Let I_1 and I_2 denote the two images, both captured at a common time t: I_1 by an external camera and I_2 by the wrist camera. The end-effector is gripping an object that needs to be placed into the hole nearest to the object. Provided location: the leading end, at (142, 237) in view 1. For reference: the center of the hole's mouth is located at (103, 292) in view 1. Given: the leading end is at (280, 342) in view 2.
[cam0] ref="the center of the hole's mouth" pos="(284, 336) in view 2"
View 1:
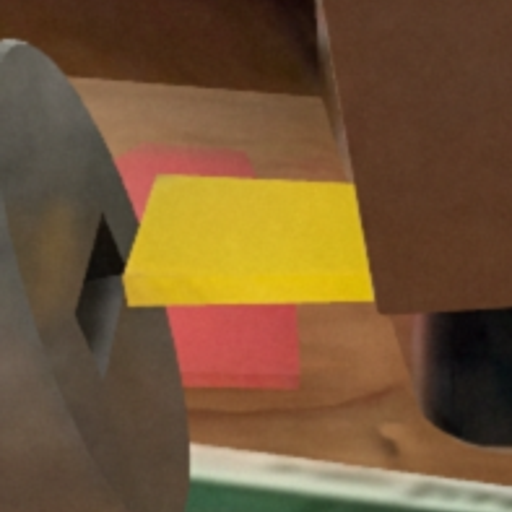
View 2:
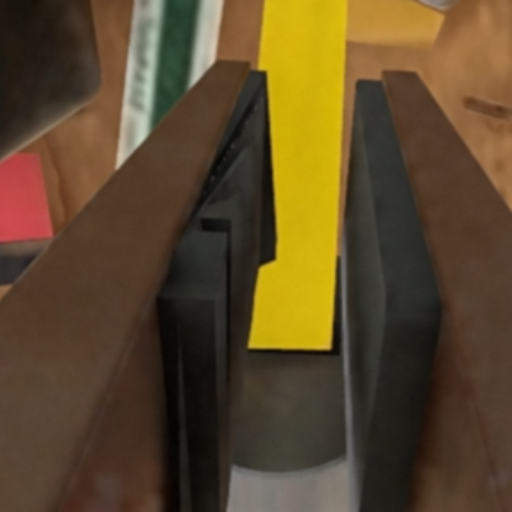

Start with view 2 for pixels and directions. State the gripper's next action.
Swing the object's back end 7° left and 11° to the near side, pivoting on its leading end. Roll it 7° clockwise, as seen from its back end. Move the object 4 mm to the far side. Then push it straight in.
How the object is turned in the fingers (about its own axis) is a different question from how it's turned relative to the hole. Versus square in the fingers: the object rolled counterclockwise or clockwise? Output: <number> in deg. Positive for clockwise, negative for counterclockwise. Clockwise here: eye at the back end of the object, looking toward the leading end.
-6
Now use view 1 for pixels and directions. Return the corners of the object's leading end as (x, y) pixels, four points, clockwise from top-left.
(155, 174), (160, 200), (128, 305), (122, 278)
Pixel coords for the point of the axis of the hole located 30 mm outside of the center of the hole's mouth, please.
(487, 215)
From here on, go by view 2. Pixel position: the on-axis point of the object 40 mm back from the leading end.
(300, 93)
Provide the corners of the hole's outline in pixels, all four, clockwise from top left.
(232, 318), (341, 323), (341, 356), (225, 350)
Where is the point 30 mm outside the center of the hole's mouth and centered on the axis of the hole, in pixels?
(275, 195)
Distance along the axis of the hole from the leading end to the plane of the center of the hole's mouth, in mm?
4 mm
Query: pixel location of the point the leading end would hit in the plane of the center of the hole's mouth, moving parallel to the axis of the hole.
(281, 359)
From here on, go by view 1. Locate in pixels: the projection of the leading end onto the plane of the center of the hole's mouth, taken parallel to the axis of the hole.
(84, 248)
